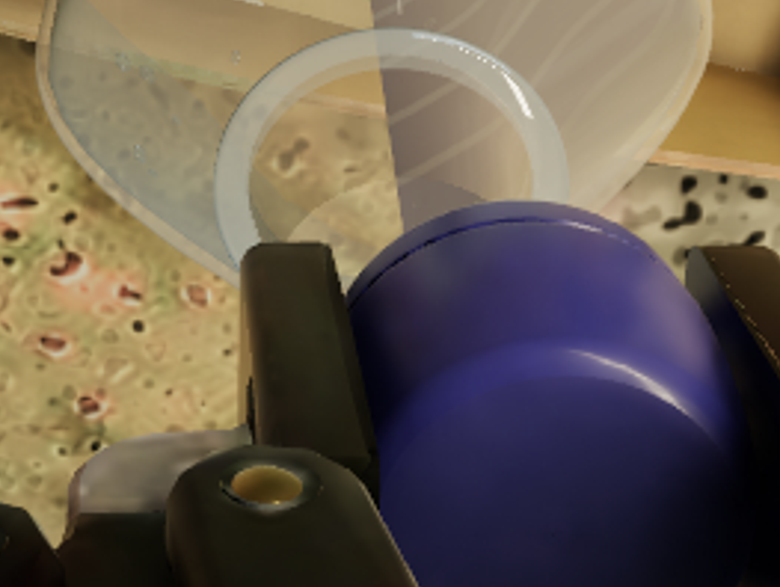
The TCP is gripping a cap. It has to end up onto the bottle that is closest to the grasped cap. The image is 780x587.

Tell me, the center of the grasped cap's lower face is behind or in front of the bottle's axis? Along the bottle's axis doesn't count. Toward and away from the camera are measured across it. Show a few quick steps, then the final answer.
Leading end at (509, 359), bottle at (404, 297)
Gap along the axis ≈ 15.0 mm
Pushed straight on, it lands at (487, 258)
Its miss has a component of 25.2 px toward the viewer
Scale that way ≈ 10.13 px/mm
Offset = 25.2 / 10.13 = 2.5 mm
=> In front

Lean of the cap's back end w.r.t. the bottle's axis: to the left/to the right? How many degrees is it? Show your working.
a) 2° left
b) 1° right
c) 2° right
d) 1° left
Leading end at (509, 359)
20 mm back along its center line: (551, 516)
If it were straight, that would be at (544, 522)
The difference has a component of 8.5 px to the right
At about 14.6 px/mm, that's 8.5 / 14.6 = 0.6 mm
Its back end leans asin(0.6 / 20) = 2° that way, so its leading end points to the left
=> c
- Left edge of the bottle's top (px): (271, 317)
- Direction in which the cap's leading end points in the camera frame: [0.02, -0.35, 0.94]
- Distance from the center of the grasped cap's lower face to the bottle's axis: 7.9 mm
